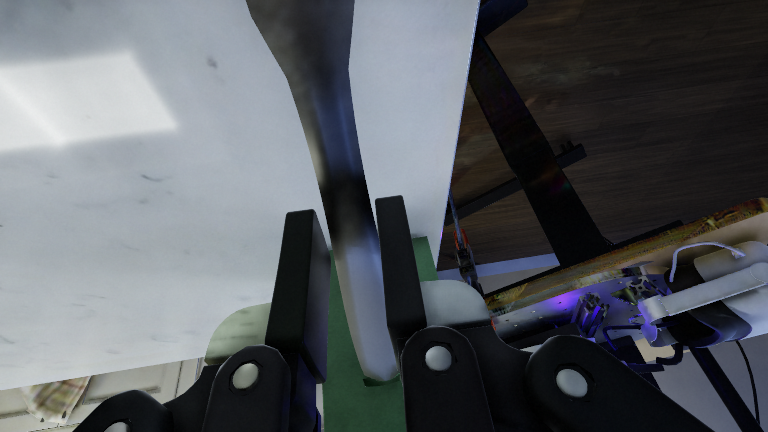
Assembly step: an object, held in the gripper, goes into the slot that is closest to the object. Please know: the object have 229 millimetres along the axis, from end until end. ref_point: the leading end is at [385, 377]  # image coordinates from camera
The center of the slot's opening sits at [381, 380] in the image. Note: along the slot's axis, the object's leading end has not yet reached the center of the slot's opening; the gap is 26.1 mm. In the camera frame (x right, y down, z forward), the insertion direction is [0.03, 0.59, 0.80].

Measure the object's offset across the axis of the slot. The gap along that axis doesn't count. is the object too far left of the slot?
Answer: no
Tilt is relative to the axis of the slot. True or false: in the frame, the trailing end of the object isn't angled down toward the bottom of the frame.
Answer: True
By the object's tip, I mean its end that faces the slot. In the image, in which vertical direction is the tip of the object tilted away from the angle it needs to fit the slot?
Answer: Down
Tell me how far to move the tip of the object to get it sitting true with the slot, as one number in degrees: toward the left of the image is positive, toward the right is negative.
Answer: 5°
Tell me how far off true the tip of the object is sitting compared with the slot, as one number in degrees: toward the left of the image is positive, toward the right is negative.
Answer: -5°
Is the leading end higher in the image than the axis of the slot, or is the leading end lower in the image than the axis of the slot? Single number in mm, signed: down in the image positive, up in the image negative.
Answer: 4.2
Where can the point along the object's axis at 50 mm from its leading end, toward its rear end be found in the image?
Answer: [367, 297]
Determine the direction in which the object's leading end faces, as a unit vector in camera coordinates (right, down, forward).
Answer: [0.12, 0.79, 0.60]
